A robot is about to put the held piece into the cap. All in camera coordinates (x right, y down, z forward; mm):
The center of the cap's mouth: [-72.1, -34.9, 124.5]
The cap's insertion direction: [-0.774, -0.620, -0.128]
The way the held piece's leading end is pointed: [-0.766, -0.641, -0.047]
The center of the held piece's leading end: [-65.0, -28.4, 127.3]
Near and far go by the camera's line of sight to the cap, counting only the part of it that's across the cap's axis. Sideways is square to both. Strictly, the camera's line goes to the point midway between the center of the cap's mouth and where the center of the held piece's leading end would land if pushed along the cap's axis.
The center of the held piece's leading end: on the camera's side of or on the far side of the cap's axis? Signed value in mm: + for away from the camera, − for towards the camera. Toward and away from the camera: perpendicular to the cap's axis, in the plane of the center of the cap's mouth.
2
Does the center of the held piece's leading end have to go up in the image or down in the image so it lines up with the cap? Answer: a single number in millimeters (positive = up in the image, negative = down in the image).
0
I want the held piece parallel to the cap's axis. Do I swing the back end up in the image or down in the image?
Up
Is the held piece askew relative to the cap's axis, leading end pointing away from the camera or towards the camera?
Away
